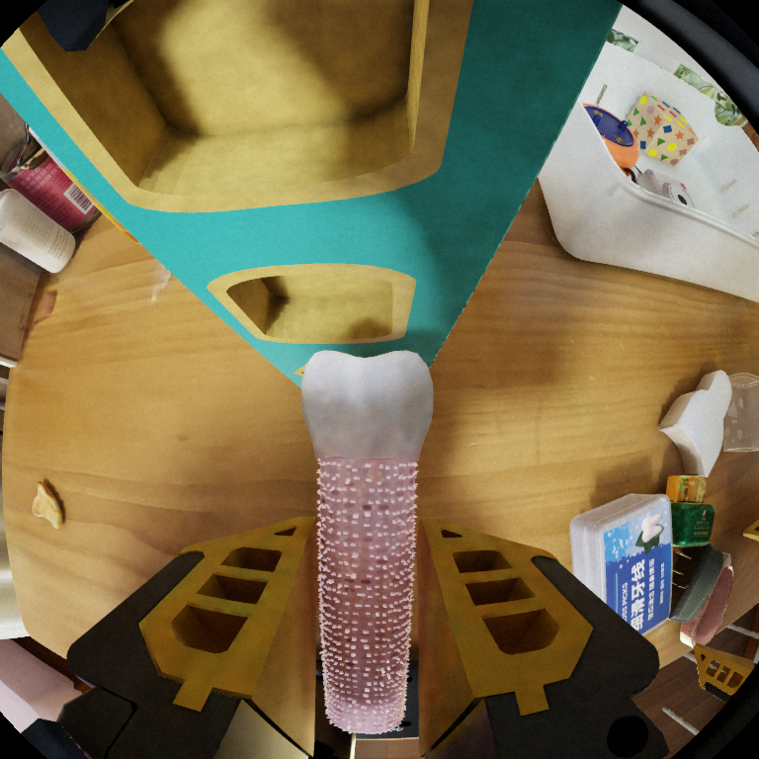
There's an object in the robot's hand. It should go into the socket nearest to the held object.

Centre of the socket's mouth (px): [318, 314]
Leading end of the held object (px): [371, 361]
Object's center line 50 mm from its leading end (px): [368, 558]
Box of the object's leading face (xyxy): [310, 348, 420, 371]
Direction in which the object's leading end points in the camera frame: [0.02, -0.99, 0.12]
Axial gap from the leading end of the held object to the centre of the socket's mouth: 6.9 mm
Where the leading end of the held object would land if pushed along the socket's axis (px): [371, 334]
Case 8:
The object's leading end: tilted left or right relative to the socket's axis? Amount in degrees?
Right, 1 deg
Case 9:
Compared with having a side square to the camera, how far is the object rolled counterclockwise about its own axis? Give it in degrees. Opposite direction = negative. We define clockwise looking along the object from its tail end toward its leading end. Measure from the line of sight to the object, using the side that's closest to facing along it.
+6
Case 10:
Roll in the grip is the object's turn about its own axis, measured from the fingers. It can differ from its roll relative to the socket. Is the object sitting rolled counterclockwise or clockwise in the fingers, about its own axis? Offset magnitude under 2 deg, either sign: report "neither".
Counterclockwise
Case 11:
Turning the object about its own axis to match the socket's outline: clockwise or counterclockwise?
Clockwise
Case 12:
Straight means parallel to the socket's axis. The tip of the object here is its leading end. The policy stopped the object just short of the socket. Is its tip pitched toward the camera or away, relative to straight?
Its tip is pitched toward the camera.
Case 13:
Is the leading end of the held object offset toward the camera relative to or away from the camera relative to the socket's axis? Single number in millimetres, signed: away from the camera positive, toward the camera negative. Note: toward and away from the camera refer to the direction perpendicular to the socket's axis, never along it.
+12.7
